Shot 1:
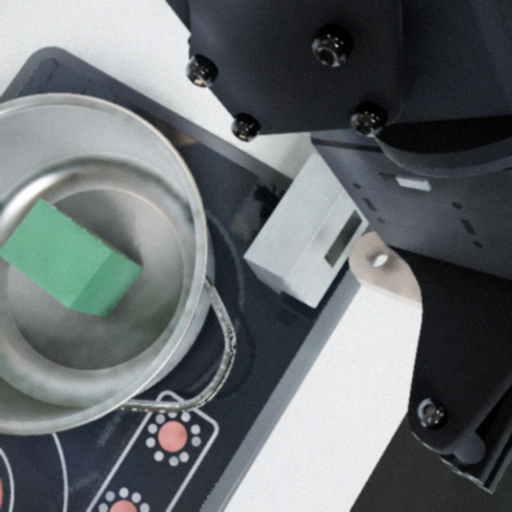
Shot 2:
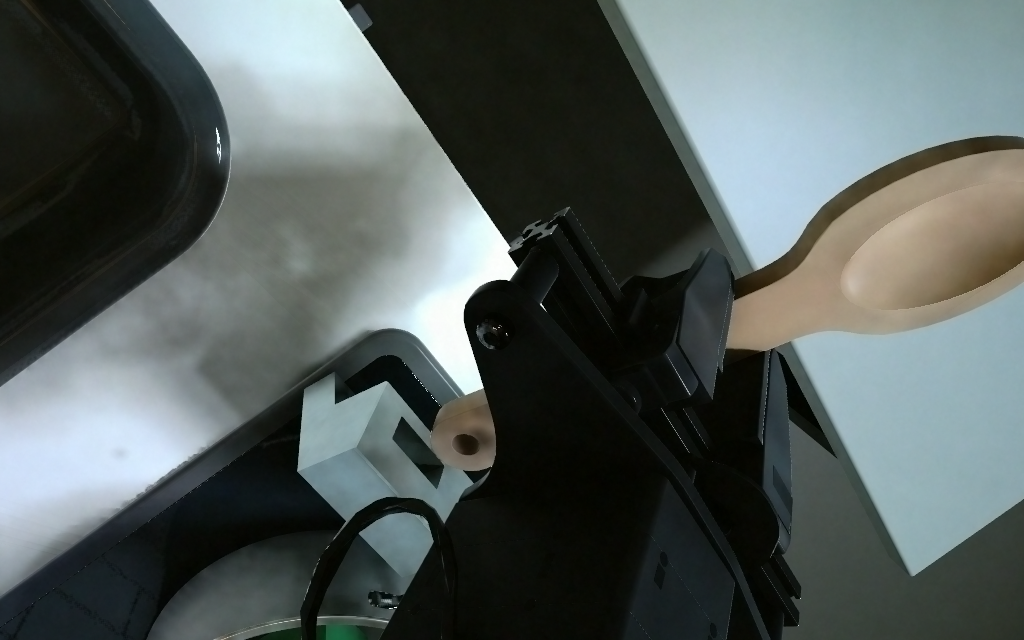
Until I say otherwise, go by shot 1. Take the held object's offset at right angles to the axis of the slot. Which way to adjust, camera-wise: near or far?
Near.
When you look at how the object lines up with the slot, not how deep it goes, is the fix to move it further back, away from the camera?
No
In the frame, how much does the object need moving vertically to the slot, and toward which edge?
2 mm, toward the top edge
